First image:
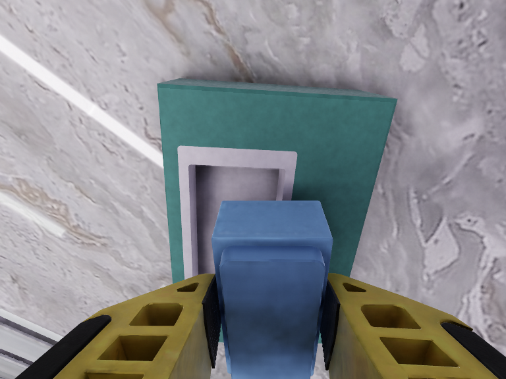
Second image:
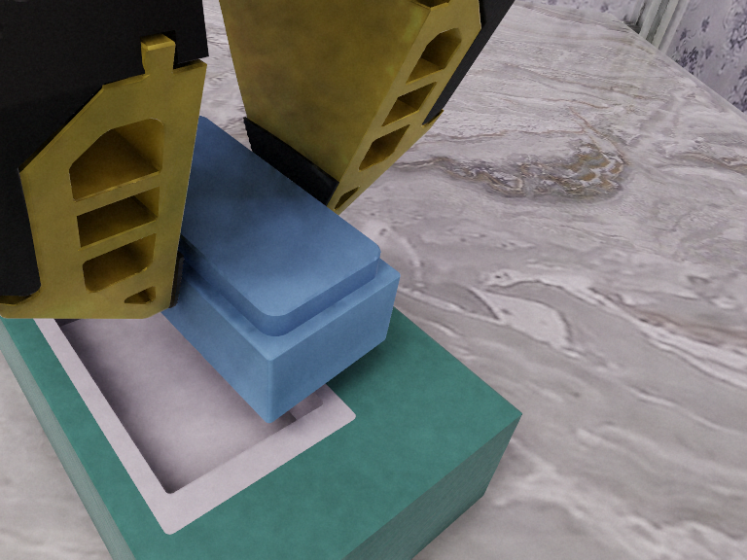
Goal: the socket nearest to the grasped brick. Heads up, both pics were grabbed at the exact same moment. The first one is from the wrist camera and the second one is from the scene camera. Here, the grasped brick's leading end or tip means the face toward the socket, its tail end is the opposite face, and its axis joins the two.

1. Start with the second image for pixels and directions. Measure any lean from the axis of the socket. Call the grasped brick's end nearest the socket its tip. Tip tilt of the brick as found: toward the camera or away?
As found, the tip is tilted 5° away from the camera.
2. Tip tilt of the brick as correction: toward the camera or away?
As correction, the tip should be tilted 5° toward the camera.
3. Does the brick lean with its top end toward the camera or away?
toward
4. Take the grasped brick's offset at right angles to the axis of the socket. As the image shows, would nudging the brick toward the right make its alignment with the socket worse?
Yes
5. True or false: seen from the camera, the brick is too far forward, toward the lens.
False
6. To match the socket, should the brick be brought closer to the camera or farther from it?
Closer
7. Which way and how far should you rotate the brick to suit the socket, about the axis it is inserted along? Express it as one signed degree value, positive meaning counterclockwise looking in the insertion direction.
-5°
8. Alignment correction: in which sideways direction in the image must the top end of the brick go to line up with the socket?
Right
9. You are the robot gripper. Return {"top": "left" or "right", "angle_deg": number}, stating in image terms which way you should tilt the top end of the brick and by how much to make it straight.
{"top": "right", "angle_deg": 2}
